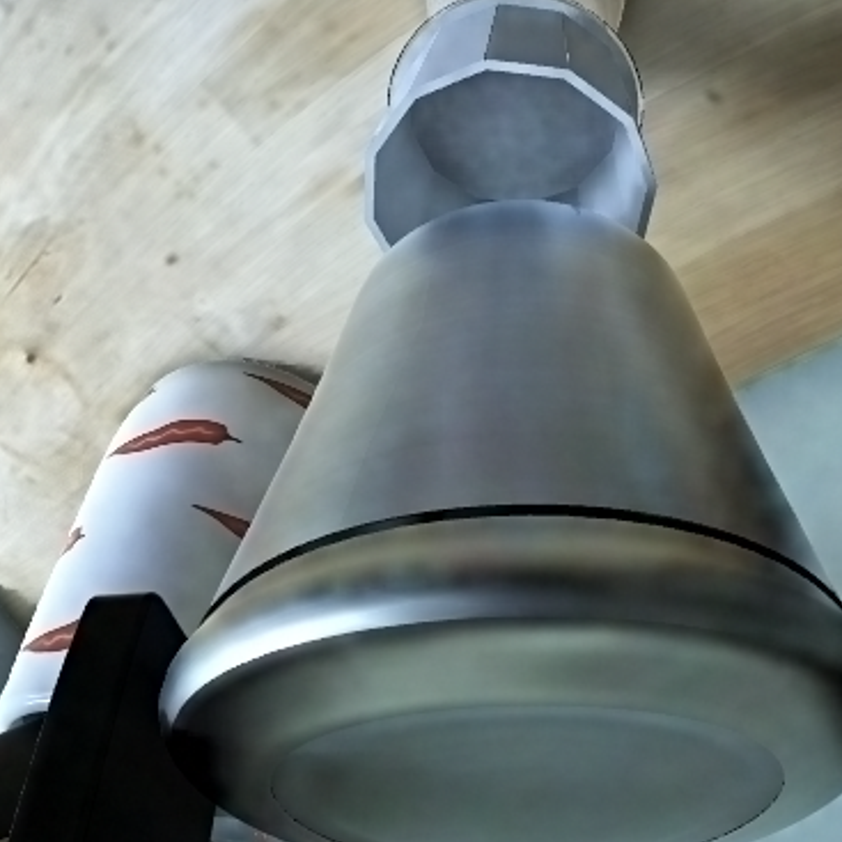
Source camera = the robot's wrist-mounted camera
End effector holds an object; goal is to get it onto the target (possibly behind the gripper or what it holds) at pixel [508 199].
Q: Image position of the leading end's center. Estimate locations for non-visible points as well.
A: (521, 353)
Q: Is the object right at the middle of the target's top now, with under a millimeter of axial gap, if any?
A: no
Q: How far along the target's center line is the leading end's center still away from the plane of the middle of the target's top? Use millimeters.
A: 16.2 mm
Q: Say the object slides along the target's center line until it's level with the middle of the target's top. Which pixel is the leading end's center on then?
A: (523, 291)
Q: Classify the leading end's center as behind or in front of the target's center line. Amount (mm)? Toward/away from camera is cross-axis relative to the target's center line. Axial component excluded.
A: 15.5 mm behind
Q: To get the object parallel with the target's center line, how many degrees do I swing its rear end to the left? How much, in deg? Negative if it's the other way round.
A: 1.3
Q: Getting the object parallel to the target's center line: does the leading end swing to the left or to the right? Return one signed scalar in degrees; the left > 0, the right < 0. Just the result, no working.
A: -1.3
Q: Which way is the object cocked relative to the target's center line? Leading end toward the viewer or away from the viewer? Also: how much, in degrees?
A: 1.4 degrees toward
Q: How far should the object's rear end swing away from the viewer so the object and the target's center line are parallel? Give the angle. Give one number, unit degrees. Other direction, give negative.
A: -1.4
